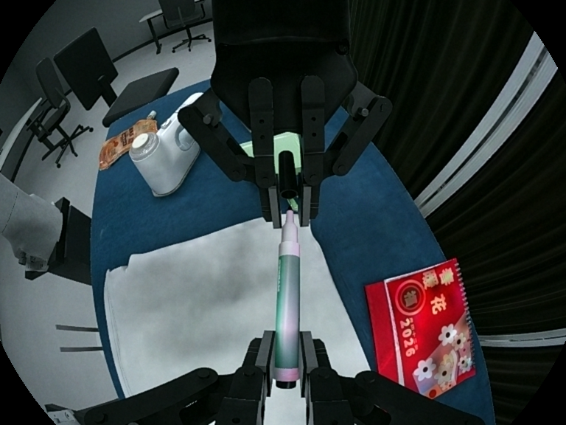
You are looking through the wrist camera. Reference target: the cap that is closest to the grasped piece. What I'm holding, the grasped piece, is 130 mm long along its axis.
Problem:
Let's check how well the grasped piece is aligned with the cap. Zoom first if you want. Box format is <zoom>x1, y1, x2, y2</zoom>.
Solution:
<zoom>240, 140, 340, 240</zoom>
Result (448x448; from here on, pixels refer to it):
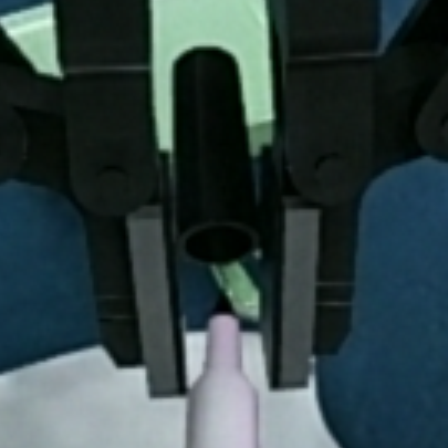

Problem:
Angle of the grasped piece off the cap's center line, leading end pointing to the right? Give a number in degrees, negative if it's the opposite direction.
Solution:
4

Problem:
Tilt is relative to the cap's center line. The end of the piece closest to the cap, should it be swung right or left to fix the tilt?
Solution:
It should be swung left.

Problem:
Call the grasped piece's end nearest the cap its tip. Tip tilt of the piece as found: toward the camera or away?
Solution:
As found, the tip is tilted 7° away from the camera.

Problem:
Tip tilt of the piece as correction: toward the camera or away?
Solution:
As correction, the tip should be tilted 7° toward the camera.

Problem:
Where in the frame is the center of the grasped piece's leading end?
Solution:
x=224, y=295

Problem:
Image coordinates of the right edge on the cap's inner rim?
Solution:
x=252, y=242

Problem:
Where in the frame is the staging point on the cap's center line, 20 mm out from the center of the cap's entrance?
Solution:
x=225, y=344

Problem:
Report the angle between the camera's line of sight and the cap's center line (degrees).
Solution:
59

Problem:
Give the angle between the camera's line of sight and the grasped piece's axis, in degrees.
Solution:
55

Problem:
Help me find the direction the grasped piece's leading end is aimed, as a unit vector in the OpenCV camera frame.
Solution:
[0.03, -0.84, 0.55]

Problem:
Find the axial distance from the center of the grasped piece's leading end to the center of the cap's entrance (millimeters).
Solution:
10.5

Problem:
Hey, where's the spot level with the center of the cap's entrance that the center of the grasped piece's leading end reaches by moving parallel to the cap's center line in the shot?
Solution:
x=220, y=243
